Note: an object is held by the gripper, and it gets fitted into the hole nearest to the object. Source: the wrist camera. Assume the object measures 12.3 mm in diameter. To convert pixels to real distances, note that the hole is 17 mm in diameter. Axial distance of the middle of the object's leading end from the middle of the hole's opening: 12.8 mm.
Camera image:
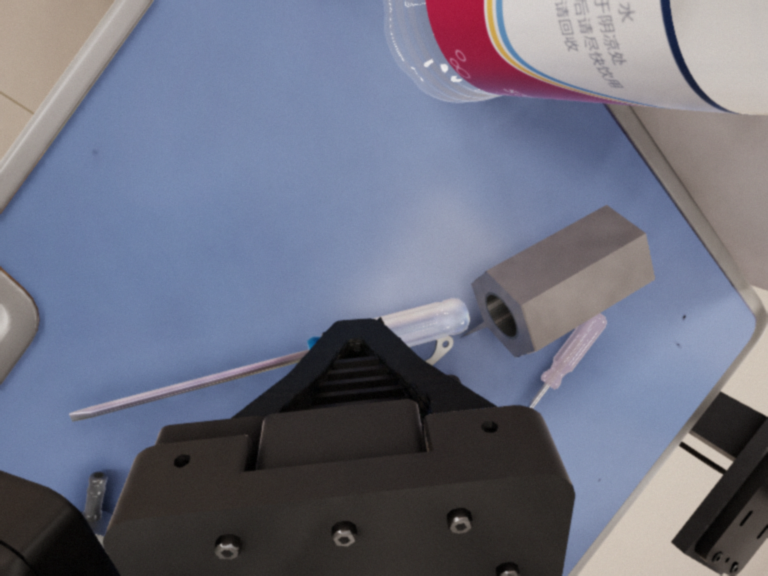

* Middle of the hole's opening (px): x=501, y=315
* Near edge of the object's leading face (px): x=470, y=310
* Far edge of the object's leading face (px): x=462, y=315
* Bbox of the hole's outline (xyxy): [486, 294, 516, 336]
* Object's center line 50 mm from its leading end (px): x=326, y=349
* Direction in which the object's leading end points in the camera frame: [0.95, -0.23, 0.22]
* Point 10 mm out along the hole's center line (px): x=478, y=329
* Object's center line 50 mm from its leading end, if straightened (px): x=340, y=384
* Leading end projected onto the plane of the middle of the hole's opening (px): x=496, y=296

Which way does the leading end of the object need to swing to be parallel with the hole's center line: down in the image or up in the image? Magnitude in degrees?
Up, 14°

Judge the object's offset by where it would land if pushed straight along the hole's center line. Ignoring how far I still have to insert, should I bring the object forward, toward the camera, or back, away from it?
I should bring it back.

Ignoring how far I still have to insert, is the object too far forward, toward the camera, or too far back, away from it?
It's too far forward.
